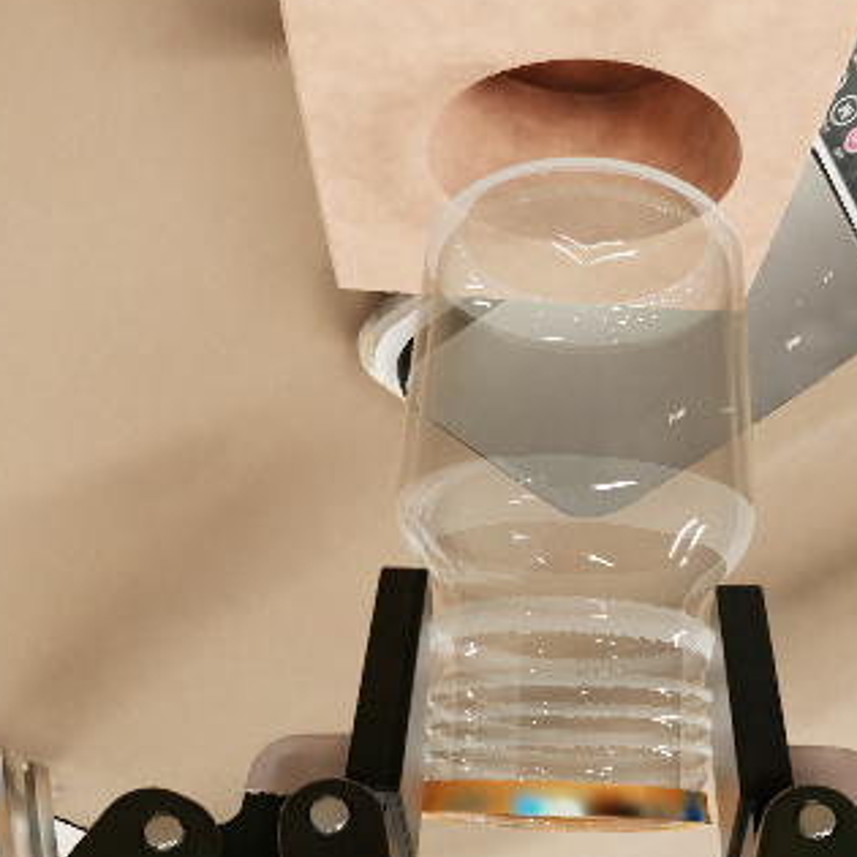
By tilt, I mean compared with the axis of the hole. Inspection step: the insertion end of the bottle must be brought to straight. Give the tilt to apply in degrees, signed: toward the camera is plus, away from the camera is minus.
2.8°

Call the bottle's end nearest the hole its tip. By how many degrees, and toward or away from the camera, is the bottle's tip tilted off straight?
2.8 degrees, away from the camera.

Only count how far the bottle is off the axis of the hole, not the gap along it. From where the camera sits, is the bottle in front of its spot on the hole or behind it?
behind

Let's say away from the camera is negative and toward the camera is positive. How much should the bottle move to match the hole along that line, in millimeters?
+7.1 mm

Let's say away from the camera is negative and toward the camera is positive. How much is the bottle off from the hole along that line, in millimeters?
-7.1 mm
